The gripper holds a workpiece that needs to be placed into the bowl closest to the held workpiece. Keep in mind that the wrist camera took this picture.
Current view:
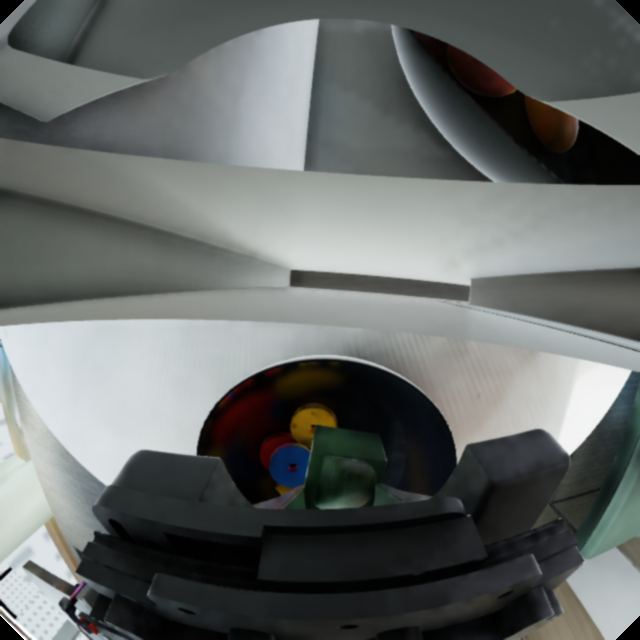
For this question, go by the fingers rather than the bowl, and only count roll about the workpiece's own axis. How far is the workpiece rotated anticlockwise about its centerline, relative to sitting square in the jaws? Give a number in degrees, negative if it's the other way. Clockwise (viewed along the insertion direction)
-13
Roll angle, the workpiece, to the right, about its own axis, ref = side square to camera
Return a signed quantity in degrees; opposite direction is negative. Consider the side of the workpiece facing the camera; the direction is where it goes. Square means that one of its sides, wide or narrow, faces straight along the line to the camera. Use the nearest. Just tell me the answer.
12
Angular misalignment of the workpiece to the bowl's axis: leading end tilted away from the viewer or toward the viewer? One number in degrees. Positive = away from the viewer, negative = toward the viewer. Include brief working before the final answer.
Leading end at [341, 456]
30 mm back along its center line: [342, 487]
If it were straight, that would be at [342, 487]
The difference has a component of 0.6 px toward the viewer
At about 1.5 px/mm, that's 0.6 / 1.5 = 0.4 mm
Its tail end leans asin(0.4 / 30) = 1° that way, so its leading end points away from the viewer
Answer: 1
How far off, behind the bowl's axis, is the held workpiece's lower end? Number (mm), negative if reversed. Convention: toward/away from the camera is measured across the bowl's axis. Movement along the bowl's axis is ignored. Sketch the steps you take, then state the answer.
Leading end at [341, 456], bowl at [324, 488]
Gap along the axis ≈ 2.6 mm
Pushed straight in, it lands at [341, 454]
Its miss has a component of 34.1 px toward the viewer
Scale that way ≈ 1.28 px/mm
Offset = 34.1 / 1.28 = 26.6 mm
Answer: -26.6
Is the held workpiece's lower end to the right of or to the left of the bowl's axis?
right
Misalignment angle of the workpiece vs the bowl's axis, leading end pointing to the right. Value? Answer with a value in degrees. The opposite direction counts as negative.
0
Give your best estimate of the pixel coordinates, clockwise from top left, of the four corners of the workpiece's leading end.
[315, 423], [380, 433], [365, 485], [305, 476]
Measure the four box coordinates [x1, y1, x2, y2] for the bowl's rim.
[198, 362, 453, 564]
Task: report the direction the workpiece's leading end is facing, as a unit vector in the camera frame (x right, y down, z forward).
[0.05, -0.10, 0.99]
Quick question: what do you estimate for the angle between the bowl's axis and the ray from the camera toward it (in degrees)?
39
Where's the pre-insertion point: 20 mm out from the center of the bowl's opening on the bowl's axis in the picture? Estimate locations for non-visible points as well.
[323, 508]
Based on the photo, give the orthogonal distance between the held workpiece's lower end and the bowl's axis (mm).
28.5
